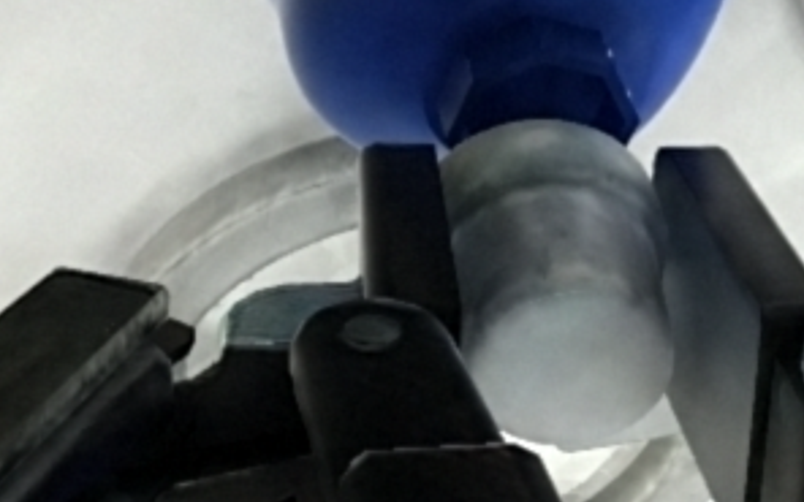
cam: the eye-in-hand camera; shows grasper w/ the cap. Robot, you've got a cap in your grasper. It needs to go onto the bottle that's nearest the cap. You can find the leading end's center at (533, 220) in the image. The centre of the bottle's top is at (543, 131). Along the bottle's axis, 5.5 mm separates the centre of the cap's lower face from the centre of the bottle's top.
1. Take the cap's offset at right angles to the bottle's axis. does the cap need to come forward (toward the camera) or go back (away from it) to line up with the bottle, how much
forward, 6.3 mm
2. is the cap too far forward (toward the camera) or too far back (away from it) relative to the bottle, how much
too far back, 6.3 mm
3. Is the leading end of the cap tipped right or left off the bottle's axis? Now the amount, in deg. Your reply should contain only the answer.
Right, 1°
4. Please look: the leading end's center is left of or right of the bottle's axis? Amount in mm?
Left, 3.4 mm
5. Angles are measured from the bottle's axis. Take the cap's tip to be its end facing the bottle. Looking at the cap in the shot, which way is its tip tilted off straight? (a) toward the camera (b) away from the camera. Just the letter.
b
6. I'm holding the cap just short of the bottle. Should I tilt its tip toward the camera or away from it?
Toward the camera.
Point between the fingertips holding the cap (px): (537, 234)
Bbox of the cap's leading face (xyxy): [410, 116, 656, 318]
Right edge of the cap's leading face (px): (654, 189)
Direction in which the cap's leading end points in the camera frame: [0.01, -0.48, 0.88]
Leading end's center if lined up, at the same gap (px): (553, 165)
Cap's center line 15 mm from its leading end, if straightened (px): (561, 323)
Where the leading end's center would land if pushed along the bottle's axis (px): (523, 186)
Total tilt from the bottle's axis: 6°
